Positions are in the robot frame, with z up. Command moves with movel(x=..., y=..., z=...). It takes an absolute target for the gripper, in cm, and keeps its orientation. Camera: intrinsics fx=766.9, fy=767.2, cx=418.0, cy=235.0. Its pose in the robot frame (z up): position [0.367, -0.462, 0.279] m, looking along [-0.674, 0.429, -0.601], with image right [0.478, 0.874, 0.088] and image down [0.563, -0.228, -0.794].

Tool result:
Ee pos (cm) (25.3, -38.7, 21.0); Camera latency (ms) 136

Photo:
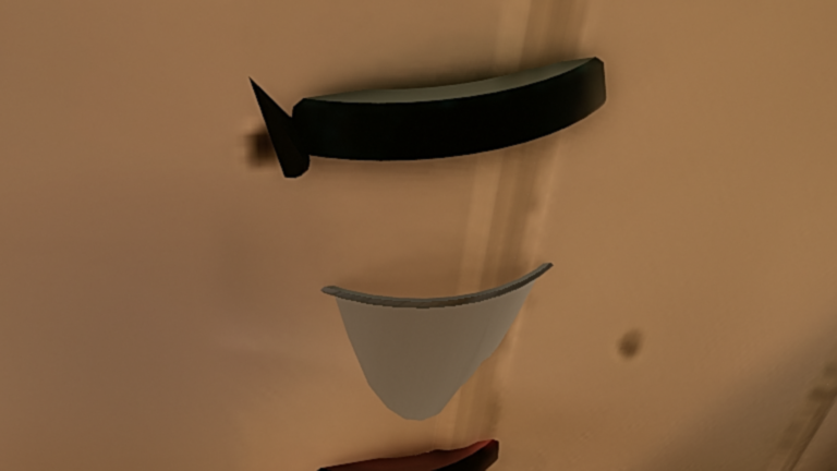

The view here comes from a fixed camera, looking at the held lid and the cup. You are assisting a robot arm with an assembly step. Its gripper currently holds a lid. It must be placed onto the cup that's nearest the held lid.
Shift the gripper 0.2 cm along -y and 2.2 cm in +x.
movel(x=27.5, y=-38.9, z=21.0)

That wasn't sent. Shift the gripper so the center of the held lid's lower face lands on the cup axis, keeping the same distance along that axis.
movel(x=25.3, y=-38.6, z=21.0)
